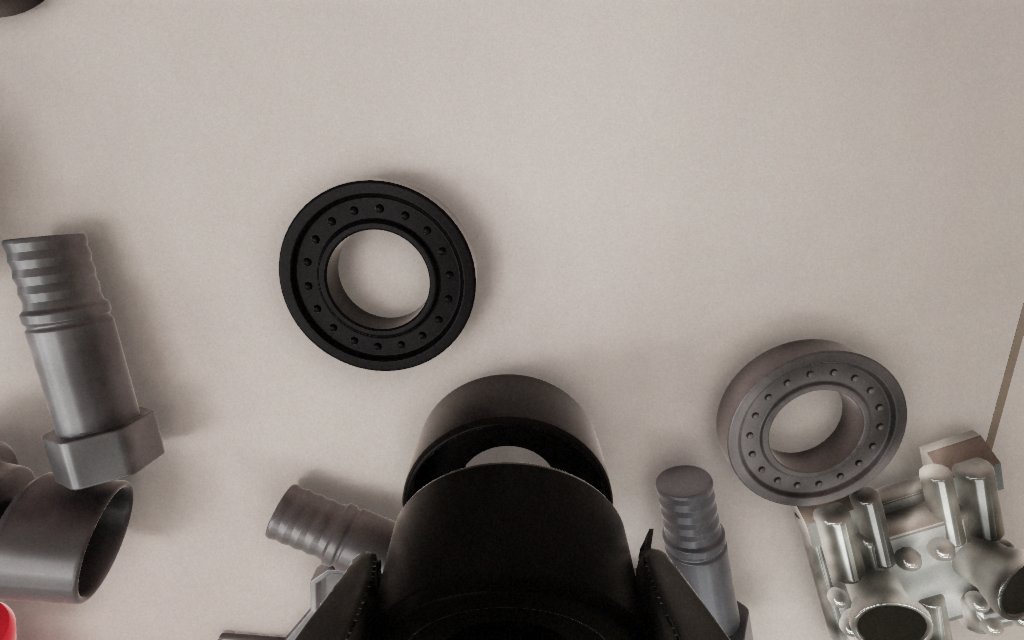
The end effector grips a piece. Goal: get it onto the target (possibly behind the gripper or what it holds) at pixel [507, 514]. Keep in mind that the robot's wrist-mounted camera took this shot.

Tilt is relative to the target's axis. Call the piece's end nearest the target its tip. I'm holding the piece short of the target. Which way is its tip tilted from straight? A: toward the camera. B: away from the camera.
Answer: A
